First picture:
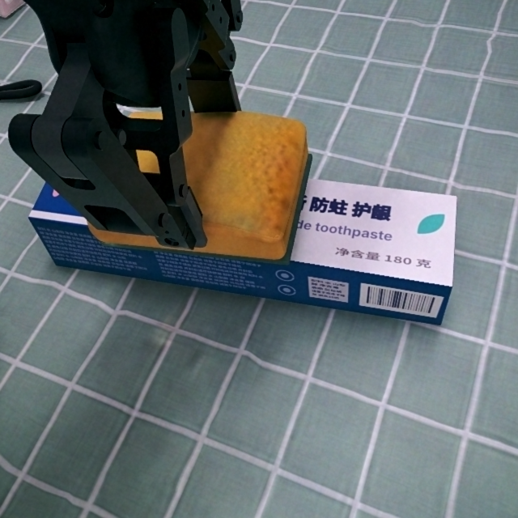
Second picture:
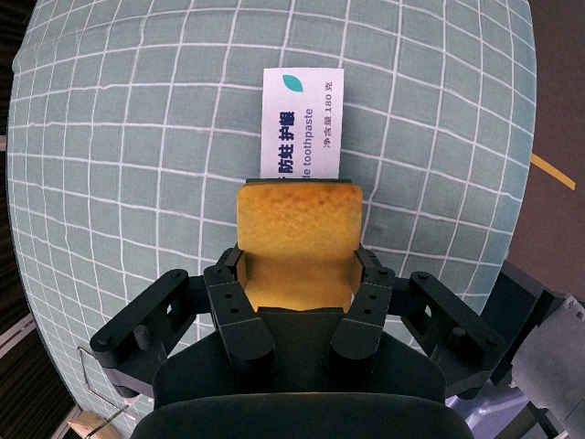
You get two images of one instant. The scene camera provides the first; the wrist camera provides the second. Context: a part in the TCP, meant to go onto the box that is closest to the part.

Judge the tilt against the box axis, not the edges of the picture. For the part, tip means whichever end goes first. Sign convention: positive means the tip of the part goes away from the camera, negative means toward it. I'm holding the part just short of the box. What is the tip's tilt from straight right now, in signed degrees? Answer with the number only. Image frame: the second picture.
-3
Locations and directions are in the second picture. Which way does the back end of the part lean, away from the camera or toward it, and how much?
Away from the camera, 3 degrees.
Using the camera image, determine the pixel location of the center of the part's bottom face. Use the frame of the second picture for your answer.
(298, 250)
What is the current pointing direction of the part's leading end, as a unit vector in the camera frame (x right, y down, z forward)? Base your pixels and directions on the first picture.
[0.18, 0.51, 0.84]
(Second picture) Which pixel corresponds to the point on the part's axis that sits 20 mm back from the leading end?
(298, 264)
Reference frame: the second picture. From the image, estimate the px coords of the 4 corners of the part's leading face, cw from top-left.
(245, 178), (350, 178), (341, 307), (255, 307)
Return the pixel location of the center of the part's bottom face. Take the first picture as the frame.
(208, 201)
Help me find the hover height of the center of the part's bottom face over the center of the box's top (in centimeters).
0.4
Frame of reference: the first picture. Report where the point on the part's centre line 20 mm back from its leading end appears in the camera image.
(198, 176)
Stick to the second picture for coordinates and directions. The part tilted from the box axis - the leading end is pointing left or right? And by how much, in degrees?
0 degrees
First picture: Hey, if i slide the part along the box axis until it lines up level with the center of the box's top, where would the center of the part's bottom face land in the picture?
(210, 206)
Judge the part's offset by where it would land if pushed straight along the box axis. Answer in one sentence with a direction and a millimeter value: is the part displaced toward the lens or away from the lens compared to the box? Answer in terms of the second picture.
It is displaced 10 mm away from the lens.
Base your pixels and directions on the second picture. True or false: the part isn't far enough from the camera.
False
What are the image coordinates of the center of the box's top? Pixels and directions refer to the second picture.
(297, 233)
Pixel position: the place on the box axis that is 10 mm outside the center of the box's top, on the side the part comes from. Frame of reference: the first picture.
(226, 196)
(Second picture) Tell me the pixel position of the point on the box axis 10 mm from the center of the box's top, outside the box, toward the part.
(297, 238)
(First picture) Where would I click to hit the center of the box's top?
(229, 207)
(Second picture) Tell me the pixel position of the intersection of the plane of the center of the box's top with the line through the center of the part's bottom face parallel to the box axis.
(298, 248)
